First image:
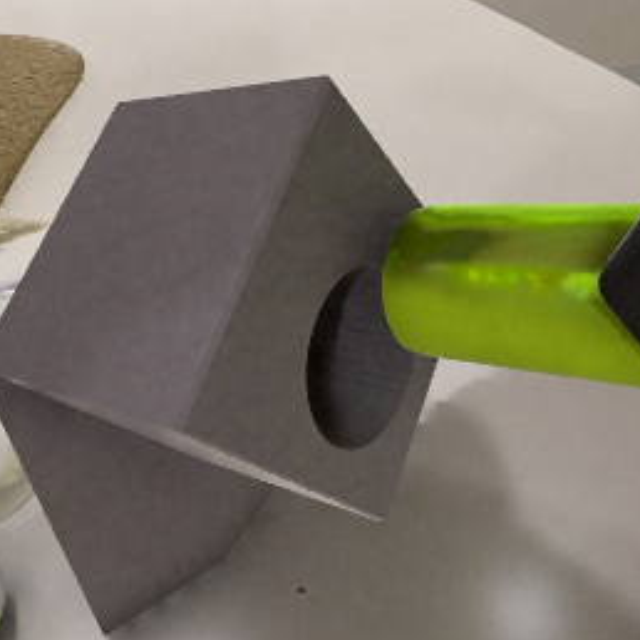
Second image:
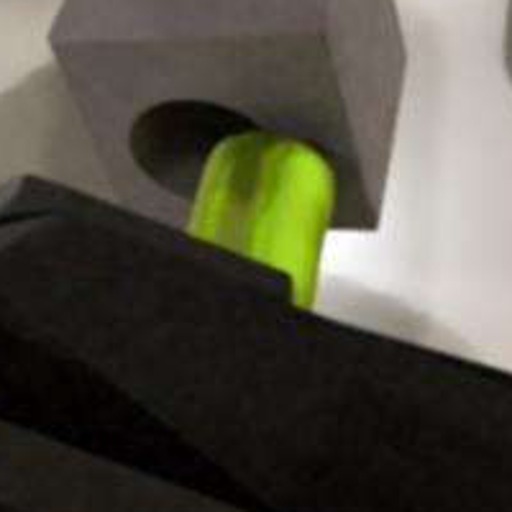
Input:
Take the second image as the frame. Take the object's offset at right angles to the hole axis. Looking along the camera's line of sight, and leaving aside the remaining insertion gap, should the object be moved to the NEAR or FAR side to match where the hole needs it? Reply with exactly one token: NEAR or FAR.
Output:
FAR

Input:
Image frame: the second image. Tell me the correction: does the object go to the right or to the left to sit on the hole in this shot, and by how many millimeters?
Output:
To the left, 9.5 millimeters

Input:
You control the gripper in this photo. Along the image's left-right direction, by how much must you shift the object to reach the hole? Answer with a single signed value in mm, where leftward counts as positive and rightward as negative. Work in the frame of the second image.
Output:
+9.5 mm

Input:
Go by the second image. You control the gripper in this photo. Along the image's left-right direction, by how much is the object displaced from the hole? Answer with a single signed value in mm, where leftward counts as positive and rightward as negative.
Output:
-9.5 mm
